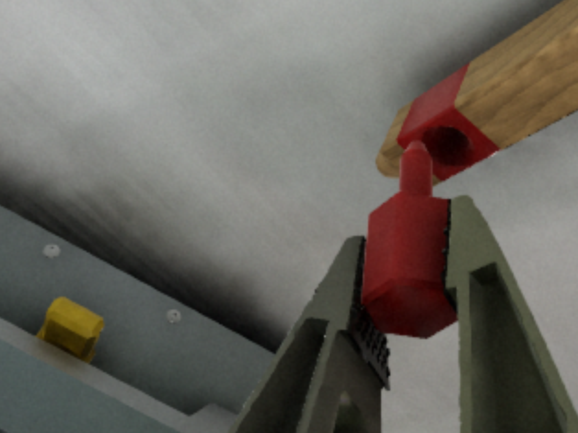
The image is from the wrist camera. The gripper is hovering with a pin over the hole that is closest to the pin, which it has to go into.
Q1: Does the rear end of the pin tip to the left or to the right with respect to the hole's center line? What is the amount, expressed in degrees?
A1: right, 15 deg
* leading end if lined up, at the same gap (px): (442, 162)
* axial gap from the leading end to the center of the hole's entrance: 5.0 mm
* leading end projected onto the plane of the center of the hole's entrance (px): (423, 129)
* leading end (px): (416, 145)
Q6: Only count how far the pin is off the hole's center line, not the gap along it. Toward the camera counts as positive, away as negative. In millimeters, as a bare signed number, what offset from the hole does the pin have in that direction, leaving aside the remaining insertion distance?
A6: 2.1
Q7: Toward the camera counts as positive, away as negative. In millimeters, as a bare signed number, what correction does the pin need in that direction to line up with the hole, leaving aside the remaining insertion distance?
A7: -2.1
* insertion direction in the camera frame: [0.31, -0.68, 0.67]
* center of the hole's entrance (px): (448, 146)
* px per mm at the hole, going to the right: 4.4
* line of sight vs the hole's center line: 47 deg
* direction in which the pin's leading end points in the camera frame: [0.04, -0.67, 0.74]
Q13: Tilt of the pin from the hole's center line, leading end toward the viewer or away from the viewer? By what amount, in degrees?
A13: away, 7 deg
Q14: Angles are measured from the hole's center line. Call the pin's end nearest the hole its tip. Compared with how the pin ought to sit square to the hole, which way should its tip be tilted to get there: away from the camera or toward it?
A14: Toward it
